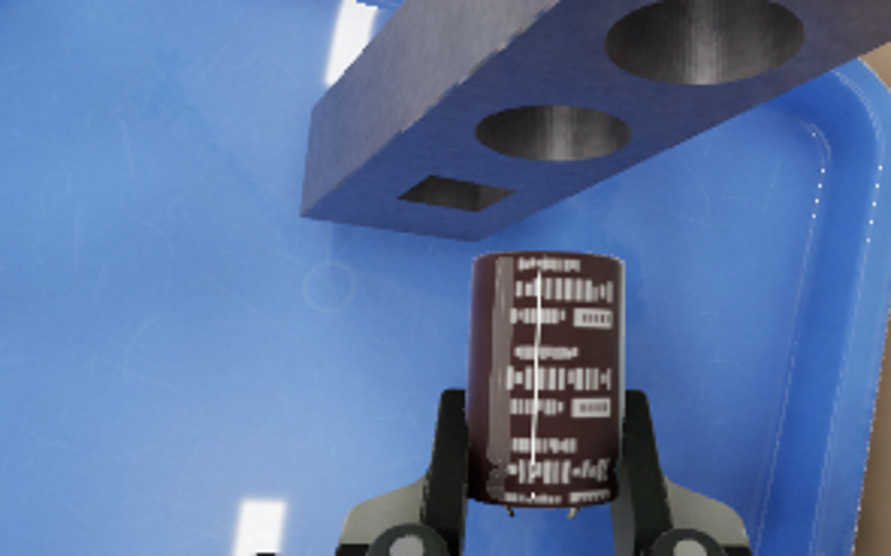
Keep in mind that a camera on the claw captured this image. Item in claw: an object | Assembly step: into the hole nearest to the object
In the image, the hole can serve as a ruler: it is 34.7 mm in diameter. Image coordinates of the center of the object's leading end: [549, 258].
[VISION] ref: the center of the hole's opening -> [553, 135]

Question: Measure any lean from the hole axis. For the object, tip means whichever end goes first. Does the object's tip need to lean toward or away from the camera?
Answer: It needs to lean away from the camera.
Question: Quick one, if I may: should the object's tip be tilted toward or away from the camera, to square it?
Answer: Away
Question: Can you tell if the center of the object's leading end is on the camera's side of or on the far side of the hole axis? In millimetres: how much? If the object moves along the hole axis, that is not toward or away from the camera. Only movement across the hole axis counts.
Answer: 13.1 mm to the camera's side
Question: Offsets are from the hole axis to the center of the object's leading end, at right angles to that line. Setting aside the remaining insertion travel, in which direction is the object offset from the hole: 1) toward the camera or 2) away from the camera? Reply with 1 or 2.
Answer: 1
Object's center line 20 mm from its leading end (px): [545, 363]
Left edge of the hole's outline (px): [474, 133]
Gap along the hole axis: 30.7 mm
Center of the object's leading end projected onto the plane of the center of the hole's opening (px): [551, 112]
